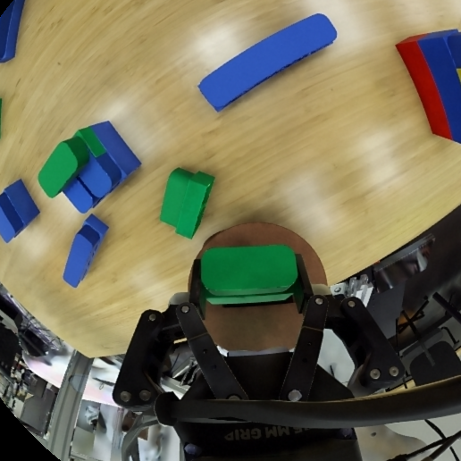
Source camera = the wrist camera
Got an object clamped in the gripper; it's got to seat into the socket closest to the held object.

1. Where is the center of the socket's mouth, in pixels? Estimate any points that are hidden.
(258, 287)
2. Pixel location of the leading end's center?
(247, 285)
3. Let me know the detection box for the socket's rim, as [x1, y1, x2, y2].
[220, 265, 297, 307]
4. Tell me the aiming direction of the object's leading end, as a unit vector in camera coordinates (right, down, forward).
[-0.08, 0.52, 0.85]
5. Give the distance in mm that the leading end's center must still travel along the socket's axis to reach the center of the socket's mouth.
Unclear when looking along the axis: about 0 to 21 mm. A look from the side would help.
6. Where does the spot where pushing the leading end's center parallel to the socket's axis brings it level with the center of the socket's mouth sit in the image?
(247, 286)
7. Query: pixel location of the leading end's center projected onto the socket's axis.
(258, 286)
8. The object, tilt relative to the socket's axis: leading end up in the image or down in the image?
down
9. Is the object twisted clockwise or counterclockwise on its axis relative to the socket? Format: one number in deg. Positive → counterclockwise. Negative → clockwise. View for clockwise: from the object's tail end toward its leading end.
0
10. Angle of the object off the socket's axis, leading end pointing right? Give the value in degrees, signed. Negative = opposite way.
-1
